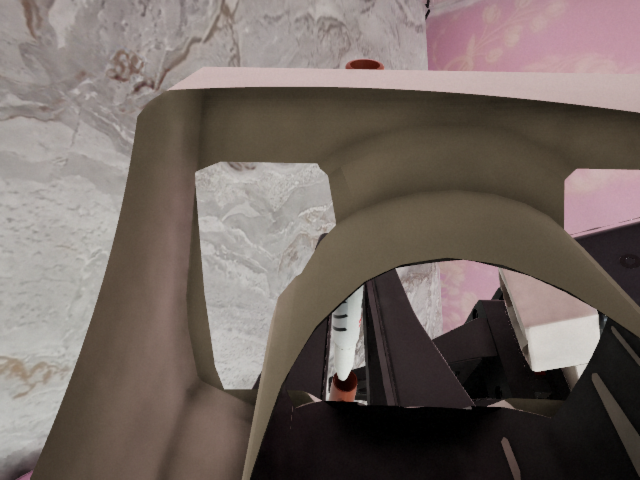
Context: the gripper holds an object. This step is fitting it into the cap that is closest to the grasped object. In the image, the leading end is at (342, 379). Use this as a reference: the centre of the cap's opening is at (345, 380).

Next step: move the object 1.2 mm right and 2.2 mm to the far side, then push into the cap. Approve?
Not yet. Tilt the object's back end 3° right and 5° to the near side, pivoting on its leading end. Then make that move, and push it straight in.

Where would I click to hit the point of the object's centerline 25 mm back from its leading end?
(344, 346)

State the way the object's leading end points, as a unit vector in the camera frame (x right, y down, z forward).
[0.00, 0.74, 0.67]

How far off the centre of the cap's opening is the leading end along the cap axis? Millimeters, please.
4.9 mm

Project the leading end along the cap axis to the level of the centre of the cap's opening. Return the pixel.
(341, 384)

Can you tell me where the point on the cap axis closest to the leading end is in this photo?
(346, 375)

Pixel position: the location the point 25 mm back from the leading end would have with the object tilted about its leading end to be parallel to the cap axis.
(347, 352)
